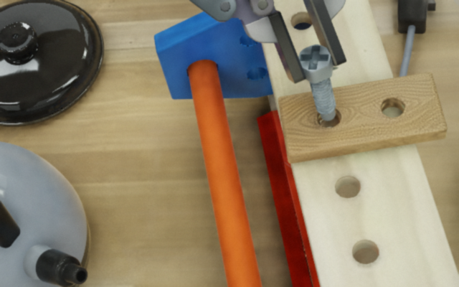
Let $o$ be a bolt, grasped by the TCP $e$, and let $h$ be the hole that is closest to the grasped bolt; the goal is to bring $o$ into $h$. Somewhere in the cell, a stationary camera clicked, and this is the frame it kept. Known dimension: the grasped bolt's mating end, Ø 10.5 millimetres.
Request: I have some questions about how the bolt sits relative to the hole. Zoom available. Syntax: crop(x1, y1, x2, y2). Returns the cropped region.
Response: crop(270, 60, 370, 160)
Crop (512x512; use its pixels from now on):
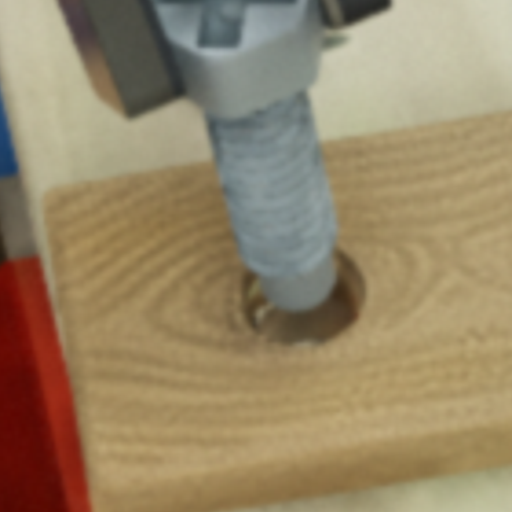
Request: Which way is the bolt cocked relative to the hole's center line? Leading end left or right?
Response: Right
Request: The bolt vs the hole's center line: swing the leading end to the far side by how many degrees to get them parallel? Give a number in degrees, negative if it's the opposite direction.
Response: 2
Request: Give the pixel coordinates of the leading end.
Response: (298, 282)
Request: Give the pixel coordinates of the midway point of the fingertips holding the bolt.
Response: (242, 50)
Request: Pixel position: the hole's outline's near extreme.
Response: (305, 344)
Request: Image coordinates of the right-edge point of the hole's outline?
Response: (361, 288)
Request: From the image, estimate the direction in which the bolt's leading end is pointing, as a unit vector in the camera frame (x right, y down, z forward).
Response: [0.22, 0.55, 0.81]
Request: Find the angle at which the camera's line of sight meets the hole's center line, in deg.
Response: 33°
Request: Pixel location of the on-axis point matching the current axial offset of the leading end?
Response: (300, 282)
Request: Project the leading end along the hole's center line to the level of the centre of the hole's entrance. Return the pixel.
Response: (299, 293)
